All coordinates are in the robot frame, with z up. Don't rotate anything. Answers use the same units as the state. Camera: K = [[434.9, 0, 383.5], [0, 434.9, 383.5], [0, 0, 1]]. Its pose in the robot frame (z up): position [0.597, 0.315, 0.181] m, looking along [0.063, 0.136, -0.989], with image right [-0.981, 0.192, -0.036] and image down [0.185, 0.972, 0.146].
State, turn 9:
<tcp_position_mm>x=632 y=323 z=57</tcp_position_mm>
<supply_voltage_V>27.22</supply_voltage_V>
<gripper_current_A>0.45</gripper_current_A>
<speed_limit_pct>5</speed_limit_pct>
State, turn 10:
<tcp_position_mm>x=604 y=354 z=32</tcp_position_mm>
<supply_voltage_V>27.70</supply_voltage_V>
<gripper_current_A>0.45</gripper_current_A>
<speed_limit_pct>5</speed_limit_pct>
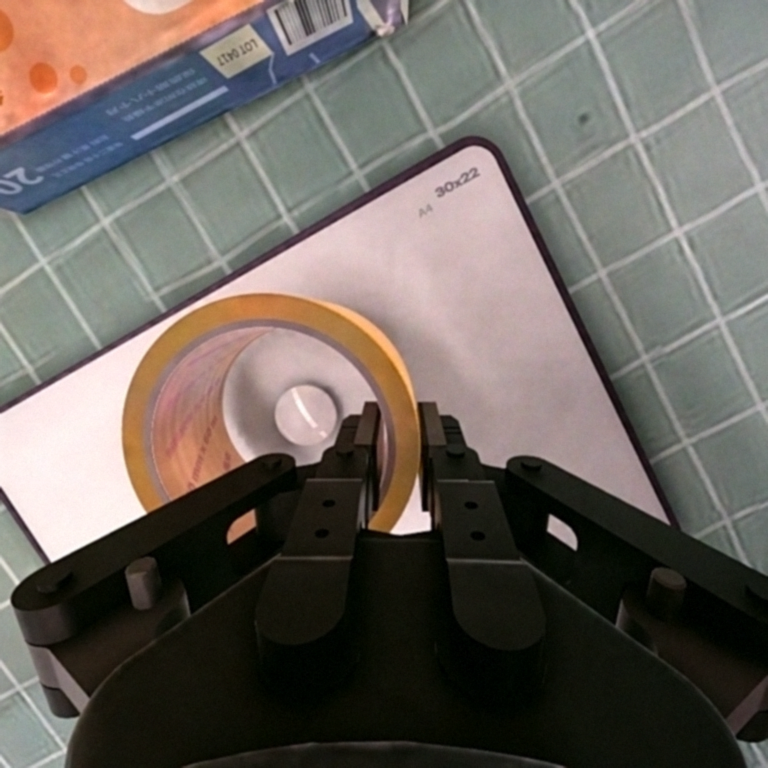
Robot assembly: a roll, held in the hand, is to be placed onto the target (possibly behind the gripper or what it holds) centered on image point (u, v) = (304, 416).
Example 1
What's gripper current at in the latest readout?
0.45 A

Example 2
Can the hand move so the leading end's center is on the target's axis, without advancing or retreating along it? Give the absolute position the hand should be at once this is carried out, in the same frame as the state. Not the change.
x=608 y=359 z=32

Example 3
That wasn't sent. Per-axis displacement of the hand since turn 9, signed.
x=-28 y=31 z=-25

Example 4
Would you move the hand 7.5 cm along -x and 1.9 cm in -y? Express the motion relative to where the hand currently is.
x=-75 y=-19 z=0
